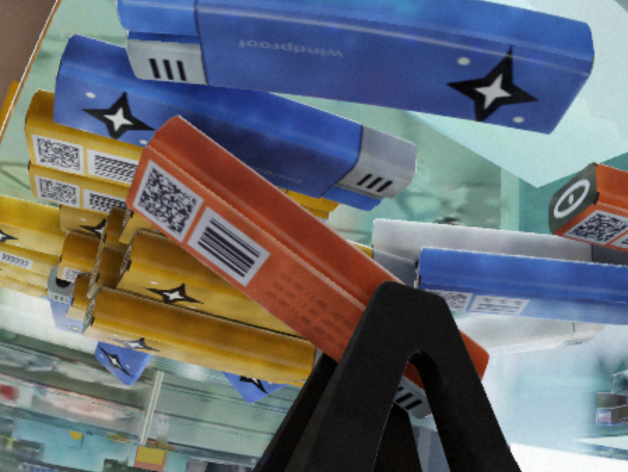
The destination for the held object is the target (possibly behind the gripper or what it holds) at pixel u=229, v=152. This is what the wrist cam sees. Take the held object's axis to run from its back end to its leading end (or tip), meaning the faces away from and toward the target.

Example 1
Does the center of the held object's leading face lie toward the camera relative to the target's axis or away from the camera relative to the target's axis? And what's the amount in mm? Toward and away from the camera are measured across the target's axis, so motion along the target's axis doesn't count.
away, 1.2 mm

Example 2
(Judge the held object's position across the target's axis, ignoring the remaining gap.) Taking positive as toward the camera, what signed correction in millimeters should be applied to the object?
+1.2 mm

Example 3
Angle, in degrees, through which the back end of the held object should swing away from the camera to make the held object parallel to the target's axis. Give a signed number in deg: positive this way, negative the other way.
+20

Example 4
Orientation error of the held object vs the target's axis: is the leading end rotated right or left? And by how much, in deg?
right, 21°

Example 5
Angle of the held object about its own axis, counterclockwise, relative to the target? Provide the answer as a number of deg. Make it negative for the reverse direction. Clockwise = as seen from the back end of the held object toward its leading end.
+2
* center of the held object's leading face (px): [318, 258]
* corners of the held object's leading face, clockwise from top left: [180, 109], [496, 348], [433, 384], [153, 176]
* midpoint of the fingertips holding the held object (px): [384, 317]
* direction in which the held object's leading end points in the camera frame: [0.44, -0.66, 0.61]
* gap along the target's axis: 21.0 mm
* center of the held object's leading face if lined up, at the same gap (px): [211, 238]
